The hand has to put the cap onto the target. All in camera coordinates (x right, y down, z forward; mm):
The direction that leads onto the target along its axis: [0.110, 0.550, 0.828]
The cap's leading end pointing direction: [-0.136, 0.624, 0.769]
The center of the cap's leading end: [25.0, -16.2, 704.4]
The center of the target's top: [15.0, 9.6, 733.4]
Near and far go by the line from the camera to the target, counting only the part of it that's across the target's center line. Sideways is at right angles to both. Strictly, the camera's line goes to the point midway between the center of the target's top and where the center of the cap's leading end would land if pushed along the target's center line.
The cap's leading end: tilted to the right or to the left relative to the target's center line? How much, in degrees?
left, 14.6°

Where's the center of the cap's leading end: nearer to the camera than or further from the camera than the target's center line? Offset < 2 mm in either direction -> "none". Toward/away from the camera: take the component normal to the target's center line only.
further

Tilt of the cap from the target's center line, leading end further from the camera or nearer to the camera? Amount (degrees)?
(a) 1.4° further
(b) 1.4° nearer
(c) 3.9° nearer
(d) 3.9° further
c

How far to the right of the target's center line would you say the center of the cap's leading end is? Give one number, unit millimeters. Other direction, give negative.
14.8
